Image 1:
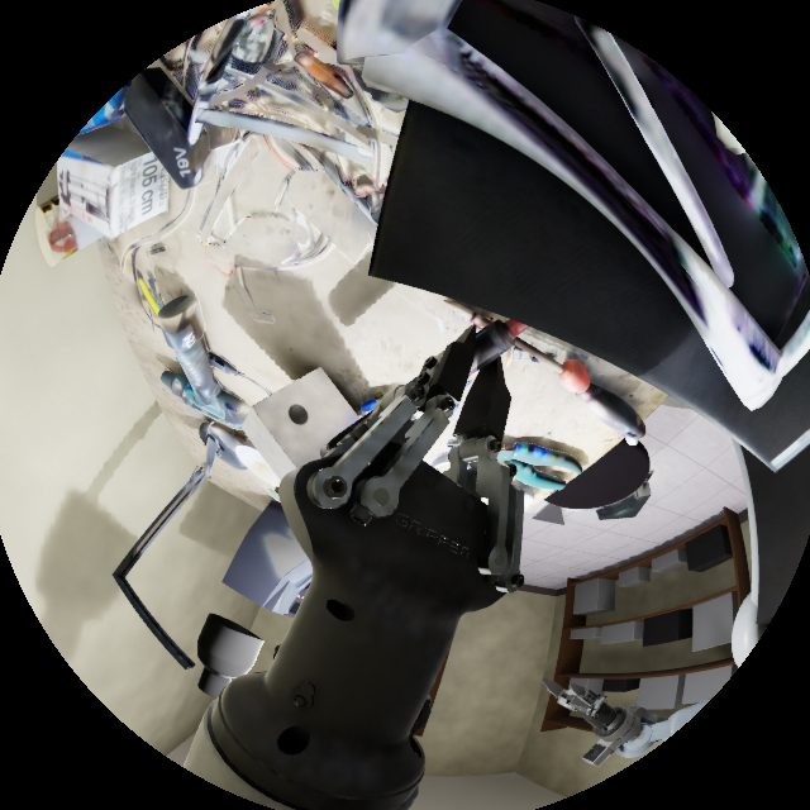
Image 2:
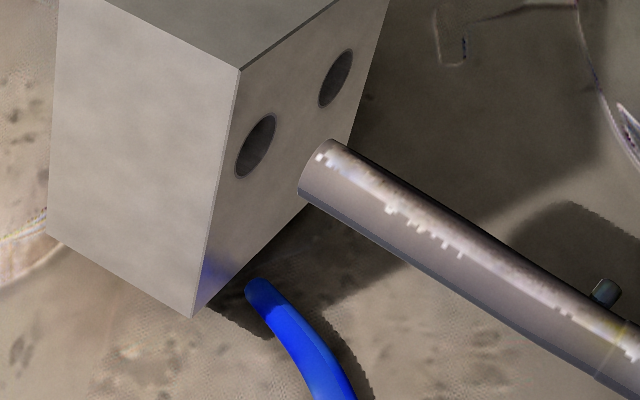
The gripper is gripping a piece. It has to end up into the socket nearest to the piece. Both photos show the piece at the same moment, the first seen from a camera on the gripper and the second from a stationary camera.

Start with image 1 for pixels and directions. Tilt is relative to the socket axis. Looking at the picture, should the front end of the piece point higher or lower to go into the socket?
higher
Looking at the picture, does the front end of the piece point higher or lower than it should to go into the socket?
lower
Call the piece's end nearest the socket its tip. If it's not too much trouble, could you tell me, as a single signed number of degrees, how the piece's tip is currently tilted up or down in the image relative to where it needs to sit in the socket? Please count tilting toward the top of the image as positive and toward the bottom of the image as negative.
-3.0°
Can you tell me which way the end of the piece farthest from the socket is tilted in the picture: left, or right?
Right
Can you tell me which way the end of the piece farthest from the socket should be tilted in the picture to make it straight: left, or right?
Left
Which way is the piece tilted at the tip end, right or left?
Left
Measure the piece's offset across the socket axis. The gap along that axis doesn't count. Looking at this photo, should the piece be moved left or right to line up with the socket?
It should be moved right.
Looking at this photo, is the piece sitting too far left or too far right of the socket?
It's sitting too far left.
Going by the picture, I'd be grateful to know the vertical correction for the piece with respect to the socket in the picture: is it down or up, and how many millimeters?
Up, 1.6 mm
